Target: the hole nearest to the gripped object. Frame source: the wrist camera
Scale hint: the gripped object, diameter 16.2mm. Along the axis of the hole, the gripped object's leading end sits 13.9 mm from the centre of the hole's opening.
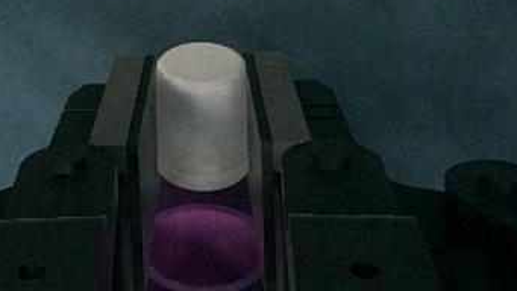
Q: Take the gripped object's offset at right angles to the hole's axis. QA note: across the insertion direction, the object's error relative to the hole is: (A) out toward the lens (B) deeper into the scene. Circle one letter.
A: B

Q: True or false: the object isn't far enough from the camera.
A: False

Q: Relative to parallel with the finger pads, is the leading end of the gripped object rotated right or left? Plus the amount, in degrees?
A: left, 1 degree

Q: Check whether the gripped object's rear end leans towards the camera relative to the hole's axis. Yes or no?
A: yes
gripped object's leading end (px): (202, 159)
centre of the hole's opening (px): (203, 245)
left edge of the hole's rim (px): (143, 244)
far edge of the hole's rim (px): (203, 209)
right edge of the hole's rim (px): (263, 247)
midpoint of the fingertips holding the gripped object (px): (201, 125)
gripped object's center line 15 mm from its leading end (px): (201, 82)
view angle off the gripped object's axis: 53 degrees
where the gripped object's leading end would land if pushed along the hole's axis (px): (203, 232)
